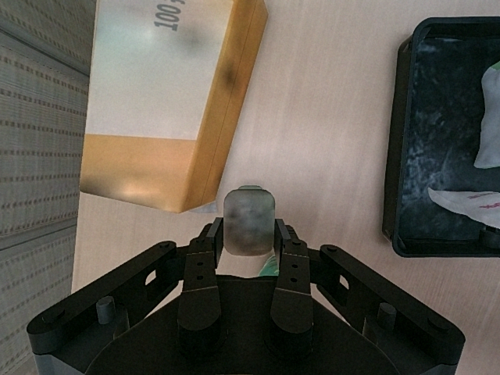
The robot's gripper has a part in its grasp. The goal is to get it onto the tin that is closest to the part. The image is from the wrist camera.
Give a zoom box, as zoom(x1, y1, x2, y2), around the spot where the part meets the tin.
zoom(190, 140, 330, 280)
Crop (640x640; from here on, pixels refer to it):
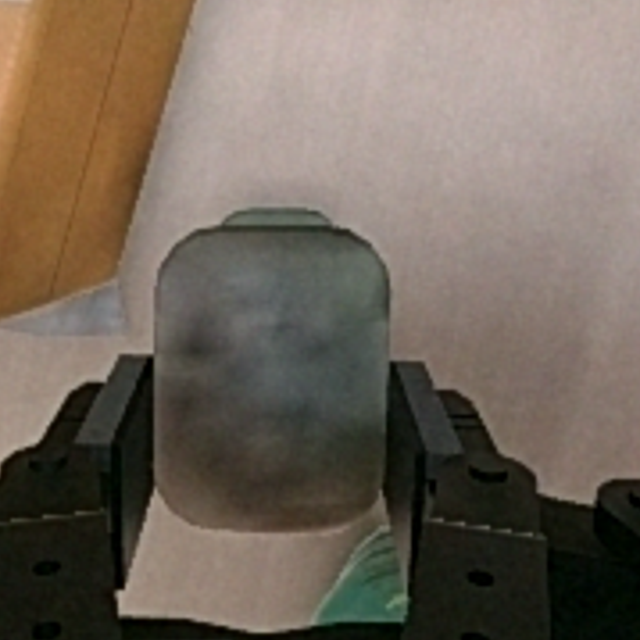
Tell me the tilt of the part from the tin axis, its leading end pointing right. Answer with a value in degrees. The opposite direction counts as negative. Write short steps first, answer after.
Leading end at (269, 377)
10 mm back along its center line: (268, 397)
If it were straight, that would be at (267, 397)
The difference has a component of 1.0 px right
At about 6.3 px/mm, that's 1.0 / 6.3 = 0.2 mm
Its rear end leans asin(0.2 / 10) = 1° that way, so its leading end points left
=> -1
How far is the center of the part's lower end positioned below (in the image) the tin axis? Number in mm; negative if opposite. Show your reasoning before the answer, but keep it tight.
Leading end at (269, 377), tin at (275, 296)
Gap along the axis ≈ 118.9 mm
Pushed straight on, it lands at (282, 255)
Its miss has a component of 41.0 px up in the image
Scale that way ≈ 3.24 px/mm
Offset = 41.0 / 3.24 = 12.7 mm
=> -12.7
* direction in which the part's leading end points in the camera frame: [0.01, -0.13, 0.99]
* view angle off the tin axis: 13°
